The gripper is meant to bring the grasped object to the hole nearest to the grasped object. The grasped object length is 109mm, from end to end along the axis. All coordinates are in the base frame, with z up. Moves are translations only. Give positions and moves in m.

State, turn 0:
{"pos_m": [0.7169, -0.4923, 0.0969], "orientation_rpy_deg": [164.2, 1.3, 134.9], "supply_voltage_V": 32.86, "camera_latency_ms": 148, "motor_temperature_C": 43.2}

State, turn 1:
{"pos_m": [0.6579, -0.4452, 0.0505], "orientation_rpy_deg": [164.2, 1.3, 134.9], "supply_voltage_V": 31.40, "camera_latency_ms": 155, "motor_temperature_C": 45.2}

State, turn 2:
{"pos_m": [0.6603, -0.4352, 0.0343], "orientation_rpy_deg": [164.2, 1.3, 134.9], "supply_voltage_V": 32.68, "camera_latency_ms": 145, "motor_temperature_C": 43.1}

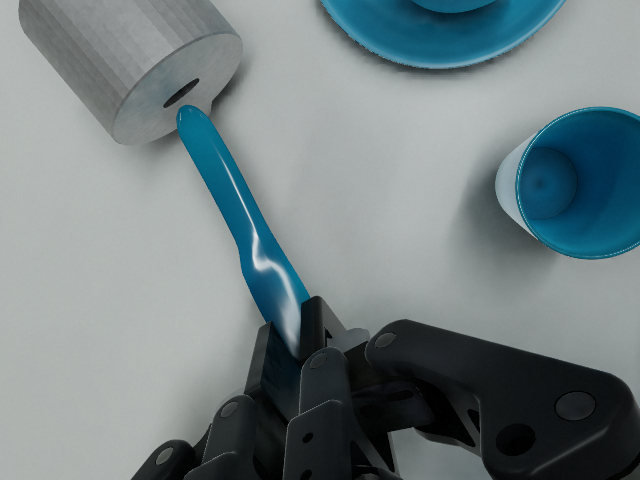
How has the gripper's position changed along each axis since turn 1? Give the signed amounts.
[0.0024, 0.0100, -0.0162]
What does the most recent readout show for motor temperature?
43.1 C
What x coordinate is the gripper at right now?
0.6603 m
